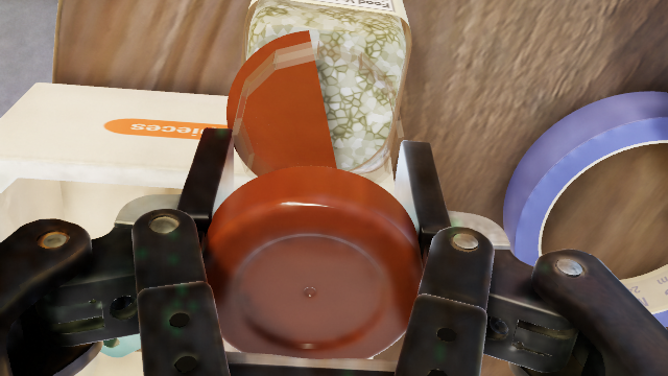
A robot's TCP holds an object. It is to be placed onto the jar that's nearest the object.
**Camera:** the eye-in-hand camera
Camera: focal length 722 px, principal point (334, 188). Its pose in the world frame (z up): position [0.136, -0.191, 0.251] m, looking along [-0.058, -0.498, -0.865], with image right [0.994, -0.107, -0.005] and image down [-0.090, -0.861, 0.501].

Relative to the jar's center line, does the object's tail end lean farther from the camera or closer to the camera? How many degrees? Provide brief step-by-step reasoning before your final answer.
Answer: Leading end at (311, 255)
10 mm back along its center line: (310, 287)
If it were straight, that would be at (310, 285)
The difference has a component of 2.6 px farther from the camera
At about 4.06 px/mm, that's 2.6 / 4.06 = 0.6 mm
Its tail end leans asin(0.6 / 10) = 3° that way, so its leading end points closer to the camera
Answer: farther, 3°
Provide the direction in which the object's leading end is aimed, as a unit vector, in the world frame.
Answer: [0.00, 0.07, -1.00]
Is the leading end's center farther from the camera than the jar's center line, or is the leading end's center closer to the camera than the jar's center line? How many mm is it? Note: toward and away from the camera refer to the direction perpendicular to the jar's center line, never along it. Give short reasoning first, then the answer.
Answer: Leading end at (311, 255), jar at (317, 136)
Gap along the axis ≈ 24.4 mm
Pushed straight on, it lands at (314, 195)
Its miss has a component of 59.3 px farther from the camera
Scale that way ≈ 3.8 px/mm
Offset = 59.3 / 3.8 = 15.6 mm
Answer: farther, 15.6 mm
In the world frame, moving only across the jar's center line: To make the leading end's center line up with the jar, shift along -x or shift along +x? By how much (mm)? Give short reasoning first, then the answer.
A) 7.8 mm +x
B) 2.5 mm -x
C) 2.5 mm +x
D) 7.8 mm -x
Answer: Move right ≈ -0.2 mm, along [0.99, -0.17, 0.00]
Move farther from the camera ≈ -15.6 mm, along [-0.17, -0.99, 0.00]
x: -0.2 × 0.99 + -15.6 × -0.17 = 2.5 mm
Answer: C
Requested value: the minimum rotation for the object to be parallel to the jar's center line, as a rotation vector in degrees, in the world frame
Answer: [-4, 0, 0]
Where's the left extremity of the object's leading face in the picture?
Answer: (203, 250)
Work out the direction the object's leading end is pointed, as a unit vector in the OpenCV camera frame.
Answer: [0.00, -0.56, 0.83]
